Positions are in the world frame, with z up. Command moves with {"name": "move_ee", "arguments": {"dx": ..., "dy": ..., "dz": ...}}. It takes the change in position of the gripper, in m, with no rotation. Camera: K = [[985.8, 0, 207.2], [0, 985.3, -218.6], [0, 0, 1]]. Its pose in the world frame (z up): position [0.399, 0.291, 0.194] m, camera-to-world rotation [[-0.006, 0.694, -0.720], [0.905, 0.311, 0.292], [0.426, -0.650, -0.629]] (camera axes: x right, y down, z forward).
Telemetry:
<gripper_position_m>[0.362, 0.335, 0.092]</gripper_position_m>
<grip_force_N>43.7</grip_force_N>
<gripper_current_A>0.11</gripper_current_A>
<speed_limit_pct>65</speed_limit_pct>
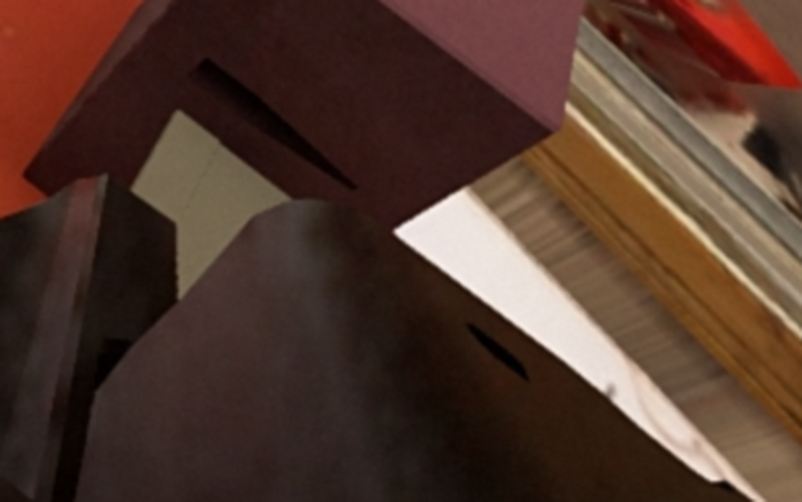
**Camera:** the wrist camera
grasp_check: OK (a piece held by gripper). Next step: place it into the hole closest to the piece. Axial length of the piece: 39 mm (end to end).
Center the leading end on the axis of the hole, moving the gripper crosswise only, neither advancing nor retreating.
{"name": "move_ee", "arguments": {"dx": 0.000, "dy": 0.000, "dz": 0.007}}
